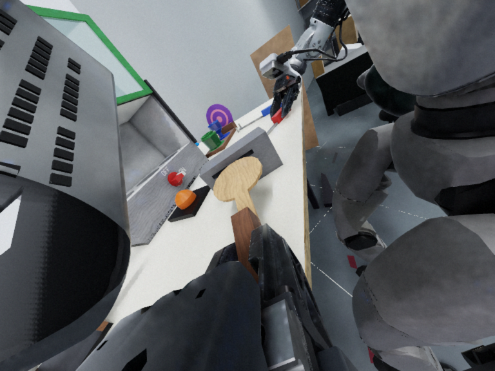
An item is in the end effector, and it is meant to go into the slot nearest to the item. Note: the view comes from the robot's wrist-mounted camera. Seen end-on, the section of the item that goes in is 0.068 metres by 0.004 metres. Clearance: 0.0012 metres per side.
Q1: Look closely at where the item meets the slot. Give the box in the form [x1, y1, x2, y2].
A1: [180, 120, 320, 260]
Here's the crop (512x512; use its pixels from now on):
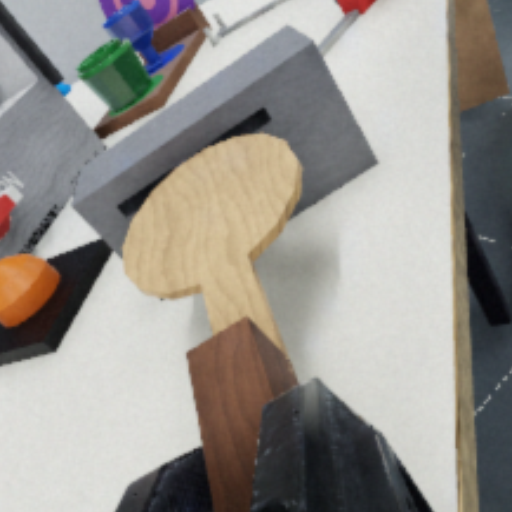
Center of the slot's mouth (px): (192, 163)
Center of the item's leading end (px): (192, 162)
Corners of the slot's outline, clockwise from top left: (115, 206), (263, 106), (272, 119), (126, 217)
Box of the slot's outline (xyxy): [115, 106, 272, 217]
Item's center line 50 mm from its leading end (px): (216, 237)
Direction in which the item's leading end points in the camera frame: [-0.22, -0.58, 0.78]
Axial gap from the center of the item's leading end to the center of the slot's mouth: 4.7 mm
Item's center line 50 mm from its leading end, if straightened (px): (206, 221)
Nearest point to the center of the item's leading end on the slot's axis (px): (193, 168)
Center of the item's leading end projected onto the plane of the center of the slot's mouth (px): (191, 158)

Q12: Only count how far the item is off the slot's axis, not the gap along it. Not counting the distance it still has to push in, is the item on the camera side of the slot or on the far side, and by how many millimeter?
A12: On the camera side, 2.5 mm.

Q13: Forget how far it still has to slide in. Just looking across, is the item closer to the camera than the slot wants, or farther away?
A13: closer

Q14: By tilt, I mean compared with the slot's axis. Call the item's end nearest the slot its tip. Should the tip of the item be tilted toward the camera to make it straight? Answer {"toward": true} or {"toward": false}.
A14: {"toward": false}

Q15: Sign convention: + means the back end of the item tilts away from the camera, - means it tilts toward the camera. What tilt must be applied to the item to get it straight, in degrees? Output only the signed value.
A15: -7

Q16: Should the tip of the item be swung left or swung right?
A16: It should be swung right.
